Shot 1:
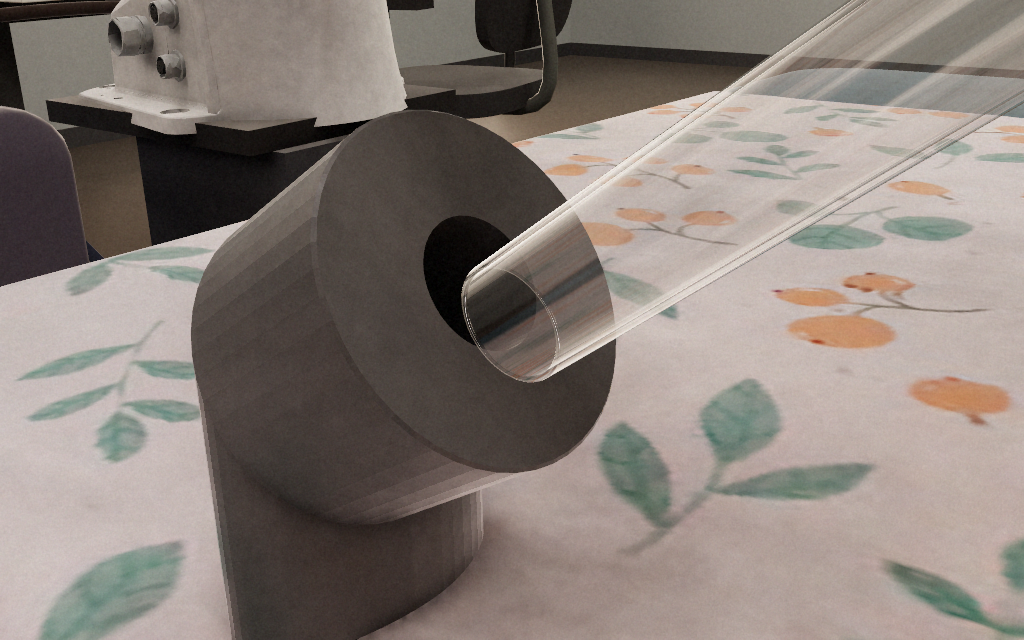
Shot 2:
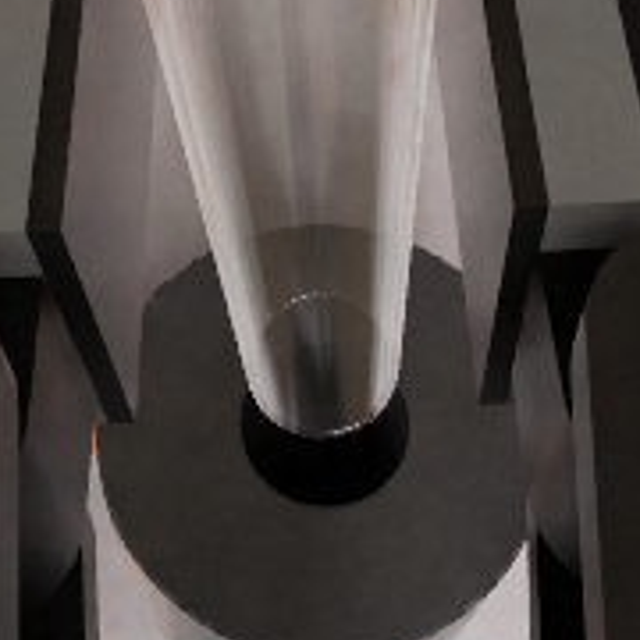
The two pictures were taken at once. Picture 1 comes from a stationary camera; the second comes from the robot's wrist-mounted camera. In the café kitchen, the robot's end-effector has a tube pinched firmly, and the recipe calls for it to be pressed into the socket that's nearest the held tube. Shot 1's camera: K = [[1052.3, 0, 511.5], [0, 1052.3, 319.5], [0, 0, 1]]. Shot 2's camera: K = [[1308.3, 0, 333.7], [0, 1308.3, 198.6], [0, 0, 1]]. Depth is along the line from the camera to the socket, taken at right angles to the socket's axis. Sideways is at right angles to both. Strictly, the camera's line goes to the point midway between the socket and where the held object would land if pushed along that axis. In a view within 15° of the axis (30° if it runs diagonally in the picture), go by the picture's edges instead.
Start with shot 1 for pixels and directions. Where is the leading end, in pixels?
(511, 322)

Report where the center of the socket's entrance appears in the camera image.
(482, 282)

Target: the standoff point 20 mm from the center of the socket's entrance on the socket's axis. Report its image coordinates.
(573, 229)

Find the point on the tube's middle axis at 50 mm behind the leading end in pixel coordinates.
(787, 143)

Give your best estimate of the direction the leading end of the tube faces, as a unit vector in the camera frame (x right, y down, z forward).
[-0.66, 0.43, 0.62]

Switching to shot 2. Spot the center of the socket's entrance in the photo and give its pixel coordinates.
(325, 422)

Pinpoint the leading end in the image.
(322, 363)

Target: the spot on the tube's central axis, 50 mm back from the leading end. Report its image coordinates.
(309, 209)

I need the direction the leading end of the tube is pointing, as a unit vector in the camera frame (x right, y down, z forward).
[0.02, 0.41, 0.91]

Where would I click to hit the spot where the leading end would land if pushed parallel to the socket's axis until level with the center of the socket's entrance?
(321, 368)

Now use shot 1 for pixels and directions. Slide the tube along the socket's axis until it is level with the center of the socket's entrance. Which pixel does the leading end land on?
(504, 325)

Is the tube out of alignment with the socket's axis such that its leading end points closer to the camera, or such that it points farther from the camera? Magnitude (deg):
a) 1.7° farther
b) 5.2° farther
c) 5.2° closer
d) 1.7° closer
c

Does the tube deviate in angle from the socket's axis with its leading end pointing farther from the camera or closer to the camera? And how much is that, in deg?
Closer, 5.2°

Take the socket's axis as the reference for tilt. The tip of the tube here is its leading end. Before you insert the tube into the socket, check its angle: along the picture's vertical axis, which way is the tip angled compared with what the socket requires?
Down
